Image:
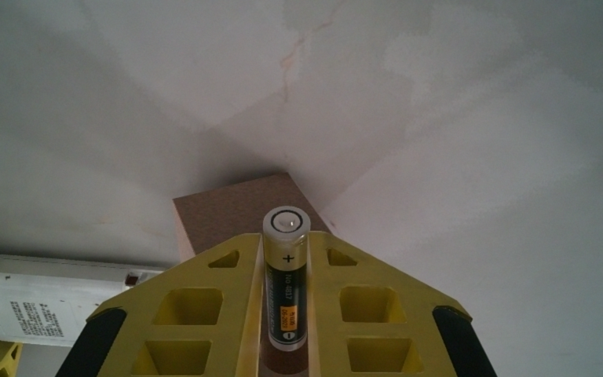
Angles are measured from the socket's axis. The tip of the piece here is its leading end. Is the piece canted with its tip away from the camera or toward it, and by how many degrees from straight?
Tip away from the camera, 4°
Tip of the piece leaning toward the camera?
No
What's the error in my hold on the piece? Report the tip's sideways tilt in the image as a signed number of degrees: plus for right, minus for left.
2°
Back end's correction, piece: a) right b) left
a
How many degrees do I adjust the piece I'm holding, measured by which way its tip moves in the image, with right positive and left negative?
-2°
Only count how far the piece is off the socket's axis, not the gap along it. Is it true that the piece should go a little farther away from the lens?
Yes
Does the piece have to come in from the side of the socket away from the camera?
No
